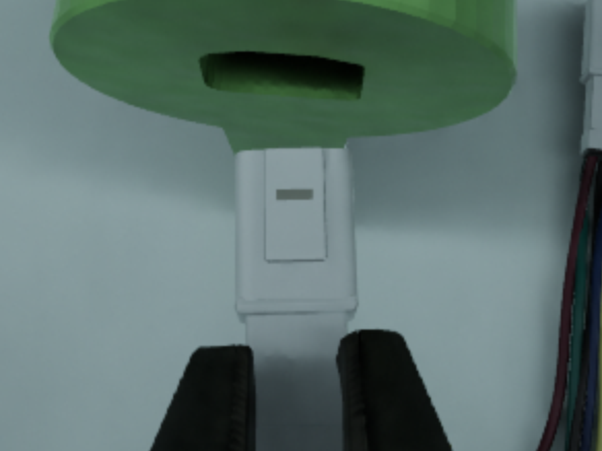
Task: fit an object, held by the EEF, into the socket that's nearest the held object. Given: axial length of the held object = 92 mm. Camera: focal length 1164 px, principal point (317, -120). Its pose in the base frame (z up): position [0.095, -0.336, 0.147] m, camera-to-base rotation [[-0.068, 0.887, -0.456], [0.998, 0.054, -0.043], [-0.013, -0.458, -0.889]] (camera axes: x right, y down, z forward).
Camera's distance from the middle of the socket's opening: 11.8 cm
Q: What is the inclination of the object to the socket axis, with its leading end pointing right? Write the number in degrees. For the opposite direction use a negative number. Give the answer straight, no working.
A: -3.4
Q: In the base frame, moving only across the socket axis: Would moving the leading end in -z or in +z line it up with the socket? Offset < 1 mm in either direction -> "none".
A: -z
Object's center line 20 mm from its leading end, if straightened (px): (274, 386)
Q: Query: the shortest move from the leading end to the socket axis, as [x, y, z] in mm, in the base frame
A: [0.0, -2.1, -2.8]
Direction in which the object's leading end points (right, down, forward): [0.02, -0.89, 0.45]
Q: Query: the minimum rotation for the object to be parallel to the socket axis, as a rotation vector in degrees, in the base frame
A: [0, -1, -3]
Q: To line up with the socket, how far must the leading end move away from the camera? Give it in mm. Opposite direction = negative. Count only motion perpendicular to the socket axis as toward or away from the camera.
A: +2.9
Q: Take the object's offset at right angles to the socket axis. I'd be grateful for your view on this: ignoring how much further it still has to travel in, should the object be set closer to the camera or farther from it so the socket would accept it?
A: farther
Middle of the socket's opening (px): (281, 75)
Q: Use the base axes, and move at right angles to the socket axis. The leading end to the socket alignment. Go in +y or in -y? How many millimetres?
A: -y, 2.1 mm
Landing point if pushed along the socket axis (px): (301, 68)
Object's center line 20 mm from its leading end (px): (288, 386)
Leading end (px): (294, 155)
